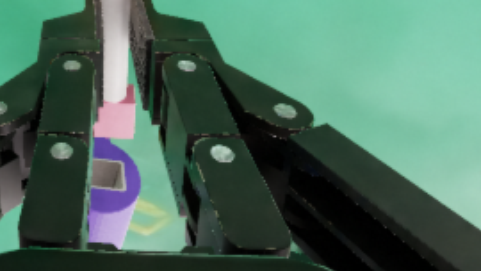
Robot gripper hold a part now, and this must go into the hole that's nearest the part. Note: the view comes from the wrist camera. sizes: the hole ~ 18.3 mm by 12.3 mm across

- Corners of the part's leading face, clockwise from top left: (89, 116), (132, 118), (133, 140), (89, 137)
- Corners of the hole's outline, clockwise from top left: (77, 157), (120, 162), (123, 189), (77, 184)
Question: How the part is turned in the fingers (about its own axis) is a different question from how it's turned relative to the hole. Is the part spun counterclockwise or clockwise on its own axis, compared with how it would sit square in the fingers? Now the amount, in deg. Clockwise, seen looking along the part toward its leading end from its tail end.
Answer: 2.3 degrees clockwise
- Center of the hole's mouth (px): (99, 173)
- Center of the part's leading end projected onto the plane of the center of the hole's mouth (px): (98, 177)
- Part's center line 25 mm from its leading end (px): (112, 77)
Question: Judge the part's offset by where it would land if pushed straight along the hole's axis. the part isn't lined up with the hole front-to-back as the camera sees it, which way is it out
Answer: forward, toward the camera
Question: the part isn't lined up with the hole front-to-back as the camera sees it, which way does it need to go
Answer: back, away from the camera
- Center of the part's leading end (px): (111, 128)
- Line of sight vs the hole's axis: 38.0 degrees
